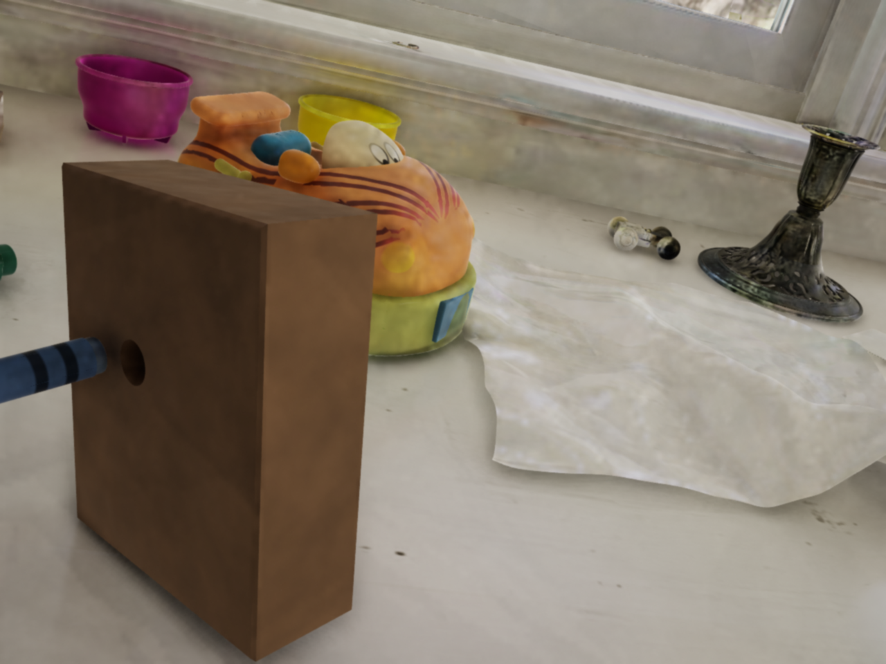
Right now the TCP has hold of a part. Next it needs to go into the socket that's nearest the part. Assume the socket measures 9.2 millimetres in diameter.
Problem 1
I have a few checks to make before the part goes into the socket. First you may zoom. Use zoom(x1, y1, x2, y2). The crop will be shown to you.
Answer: zoom(0, 240, 220, 460)
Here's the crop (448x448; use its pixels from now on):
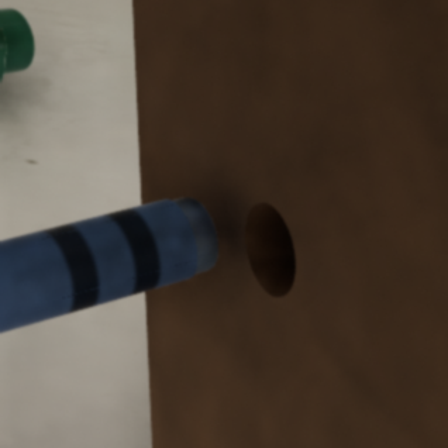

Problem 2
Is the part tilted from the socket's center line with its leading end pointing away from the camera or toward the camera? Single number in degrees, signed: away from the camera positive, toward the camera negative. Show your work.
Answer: Leading end at (201, 232)
10 mm back along its center line: (99, 260)
If it were straight, that would be at (98, 252)
The difference has a component of 0.6 px away from the camera
At about 4.54 px/mm, that's 0.6 / 4.54 = 0.1 mm
Its tail end leans asin(0.1 / 10) = 1° that way, so its leading end points toward the camera
Final answer: -1

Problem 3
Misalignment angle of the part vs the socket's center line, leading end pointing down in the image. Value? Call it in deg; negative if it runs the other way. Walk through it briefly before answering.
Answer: Leading end at (201, 232)
10 mm back along its center line: (99, 260)
If it were straight, that would be at (98, 252)
The difference has a component of 7.3 px down in the image
At about 10.82 px/mm, that's 7.3 / 10.82 = 0.7 mm
Its tail end leans asin(0.7 / 10) = 4° that way, so its leading end points up in the image
Final answer: -4

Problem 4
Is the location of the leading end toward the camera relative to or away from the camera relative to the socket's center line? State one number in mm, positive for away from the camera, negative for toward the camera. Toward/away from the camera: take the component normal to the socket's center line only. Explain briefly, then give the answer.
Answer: Leading end at (201, 232), socket at (270, 250)
Gap along the axis ≈ 2.8 mm
Pushed straight in, it lands at (228, 227)
Its miss has a component of 35.2 px away from the camera
Scale that way ≈ 4.96 px/mm
Offset = 35.2 / 4.96 = 7.1 mm
Final answer: 7.1

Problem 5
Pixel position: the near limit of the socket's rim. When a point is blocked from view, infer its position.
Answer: (293, 245)

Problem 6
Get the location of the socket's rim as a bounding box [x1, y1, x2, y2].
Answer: [245, 202, 295, 297]

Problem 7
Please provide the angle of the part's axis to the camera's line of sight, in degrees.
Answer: 65

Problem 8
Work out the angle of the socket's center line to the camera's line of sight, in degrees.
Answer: 63
